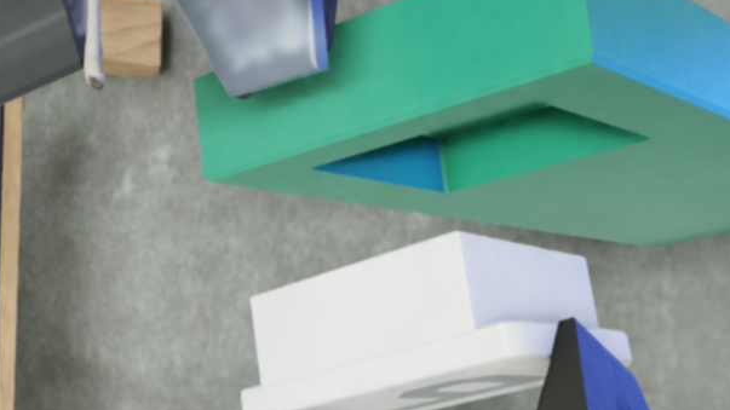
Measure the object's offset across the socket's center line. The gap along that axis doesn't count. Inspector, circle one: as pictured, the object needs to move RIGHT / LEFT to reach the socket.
Right

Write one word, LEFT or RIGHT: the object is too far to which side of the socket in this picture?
LEFT

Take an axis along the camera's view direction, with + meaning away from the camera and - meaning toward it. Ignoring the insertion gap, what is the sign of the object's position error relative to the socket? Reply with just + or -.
-

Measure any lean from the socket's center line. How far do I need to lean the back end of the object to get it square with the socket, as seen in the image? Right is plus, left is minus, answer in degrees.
-2°

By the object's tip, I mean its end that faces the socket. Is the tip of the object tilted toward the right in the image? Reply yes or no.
no

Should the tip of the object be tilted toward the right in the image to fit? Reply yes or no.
yes

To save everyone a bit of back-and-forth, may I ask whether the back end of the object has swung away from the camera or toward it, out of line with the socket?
Toward

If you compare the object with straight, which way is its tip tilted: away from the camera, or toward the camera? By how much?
Away from the camera, 4 degrees
